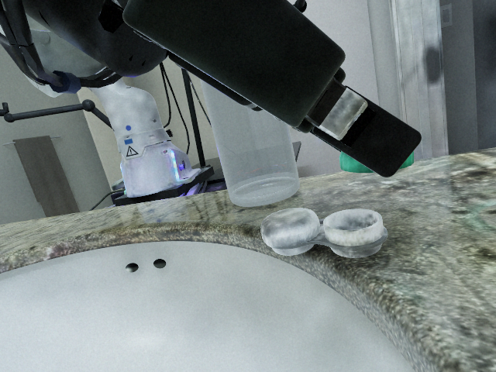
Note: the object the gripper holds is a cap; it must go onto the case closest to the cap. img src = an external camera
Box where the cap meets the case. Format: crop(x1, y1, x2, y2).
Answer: crop(270, 90, 470, 290)
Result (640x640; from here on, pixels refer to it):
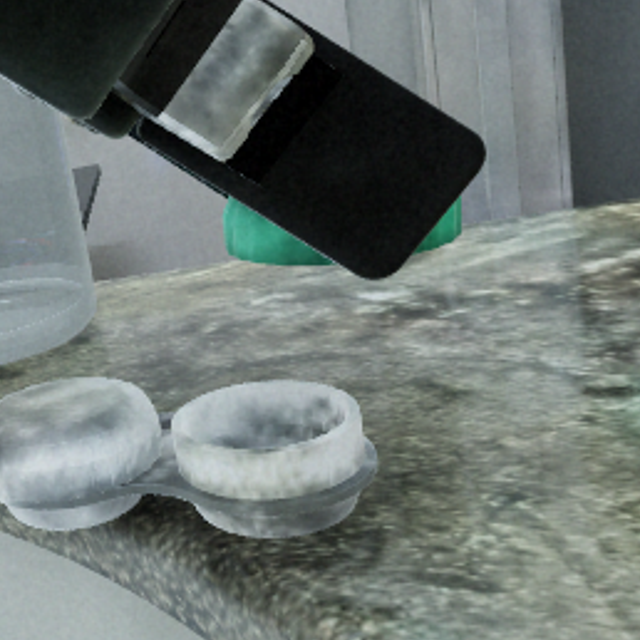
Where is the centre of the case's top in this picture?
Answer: (261, 413)
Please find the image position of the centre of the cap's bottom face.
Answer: (337, 240)
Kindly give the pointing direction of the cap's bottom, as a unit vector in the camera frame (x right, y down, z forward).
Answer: [0.16, 0.96, 0.23]
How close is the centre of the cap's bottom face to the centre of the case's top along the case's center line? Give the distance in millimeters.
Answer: 22.8 mm
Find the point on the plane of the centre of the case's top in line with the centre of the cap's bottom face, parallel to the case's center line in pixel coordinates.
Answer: (355, 382)
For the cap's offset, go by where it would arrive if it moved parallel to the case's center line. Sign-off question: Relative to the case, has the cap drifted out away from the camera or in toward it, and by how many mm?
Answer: Out away from the camera, 8.9 mm
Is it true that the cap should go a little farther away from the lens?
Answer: No
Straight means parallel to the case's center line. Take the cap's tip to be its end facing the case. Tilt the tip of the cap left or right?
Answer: Right
